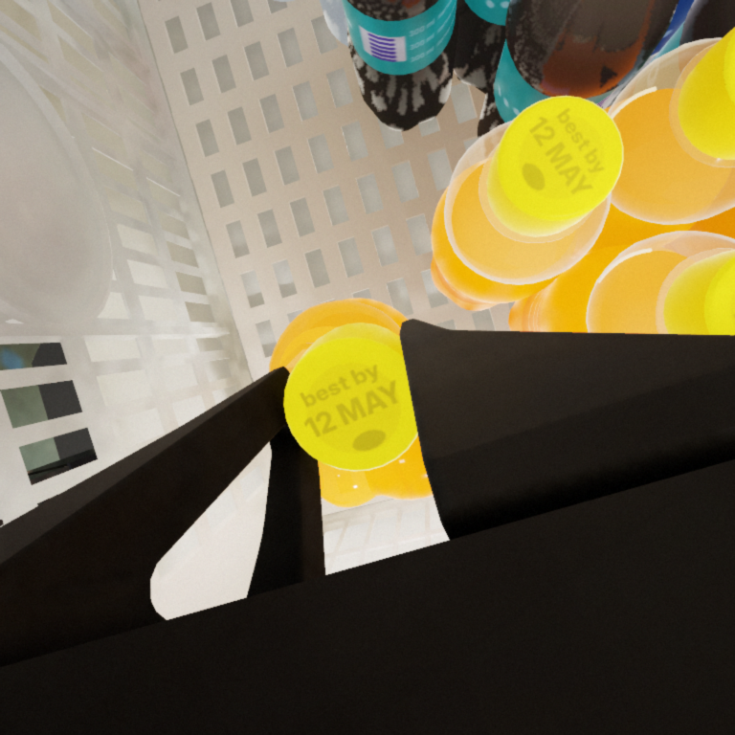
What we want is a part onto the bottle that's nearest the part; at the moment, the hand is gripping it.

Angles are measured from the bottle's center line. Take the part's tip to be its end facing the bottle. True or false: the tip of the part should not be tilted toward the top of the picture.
True
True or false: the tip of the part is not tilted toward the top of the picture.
False
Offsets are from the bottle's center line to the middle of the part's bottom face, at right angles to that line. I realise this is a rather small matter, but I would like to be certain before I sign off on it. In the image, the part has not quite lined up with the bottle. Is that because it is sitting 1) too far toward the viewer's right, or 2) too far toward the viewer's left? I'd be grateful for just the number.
1
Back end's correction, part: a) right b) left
b
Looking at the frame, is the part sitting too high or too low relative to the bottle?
Too high
